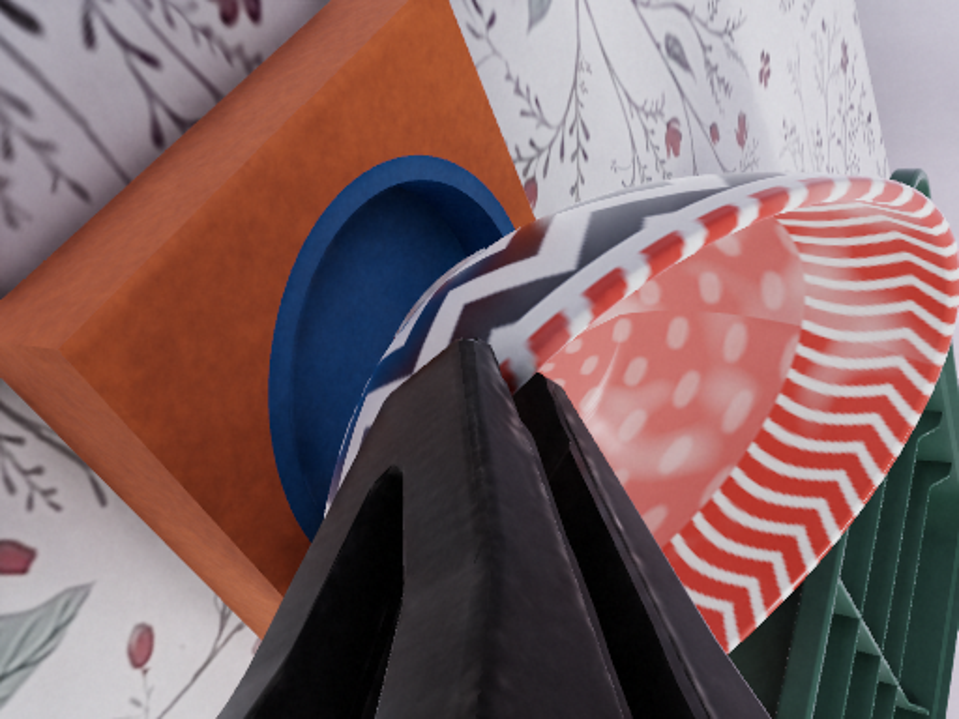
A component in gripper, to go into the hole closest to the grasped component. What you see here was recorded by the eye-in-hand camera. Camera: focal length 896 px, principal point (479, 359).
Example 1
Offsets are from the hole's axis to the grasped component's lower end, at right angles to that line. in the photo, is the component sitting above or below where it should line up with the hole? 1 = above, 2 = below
1
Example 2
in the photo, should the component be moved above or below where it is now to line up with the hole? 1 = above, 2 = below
2
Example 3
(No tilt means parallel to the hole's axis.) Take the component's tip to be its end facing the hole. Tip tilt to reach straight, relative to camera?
13° toward the camera.
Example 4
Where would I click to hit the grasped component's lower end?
(494, 349)
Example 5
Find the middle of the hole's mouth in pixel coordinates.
(429, 372)
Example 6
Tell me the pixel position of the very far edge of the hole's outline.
(527, 379)
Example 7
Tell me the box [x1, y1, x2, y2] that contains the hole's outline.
[290, 180, 528, 561]
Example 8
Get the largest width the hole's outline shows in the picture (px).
383
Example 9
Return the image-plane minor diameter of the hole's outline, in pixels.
236
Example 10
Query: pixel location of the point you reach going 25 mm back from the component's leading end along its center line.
(573, 429)
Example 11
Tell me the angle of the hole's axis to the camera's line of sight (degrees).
53
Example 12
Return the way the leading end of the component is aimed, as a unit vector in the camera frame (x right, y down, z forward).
[-0.53, -0.56, 0.63]
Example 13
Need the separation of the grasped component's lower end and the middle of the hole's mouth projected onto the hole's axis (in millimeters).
13.8
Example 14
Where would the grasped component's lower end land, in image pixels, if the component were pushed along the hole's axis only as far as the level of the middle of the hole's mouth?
(436, 344)
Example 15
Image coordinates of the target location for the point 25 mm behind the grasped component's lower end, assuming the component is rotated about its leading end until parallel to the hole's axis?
(614, 359)
